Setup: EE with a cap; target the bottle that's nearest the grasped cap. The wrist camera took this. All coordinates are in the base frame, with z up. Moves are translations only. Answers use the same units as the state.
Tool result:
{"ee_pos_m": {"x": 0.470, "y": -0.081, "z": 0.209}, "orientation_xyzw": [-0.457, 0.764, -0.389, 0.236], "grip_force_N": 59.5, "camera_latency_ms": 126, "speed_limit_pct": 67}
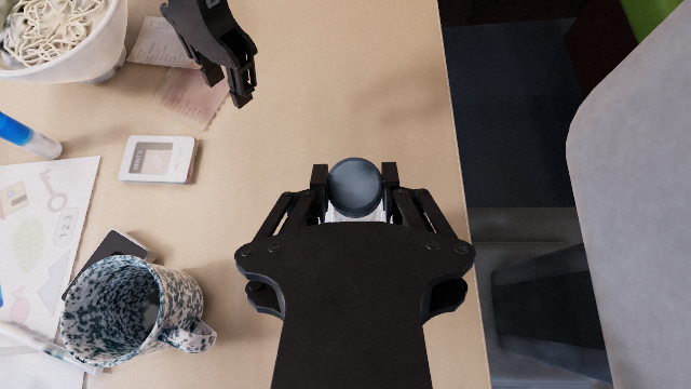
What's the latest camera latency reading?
126 ms
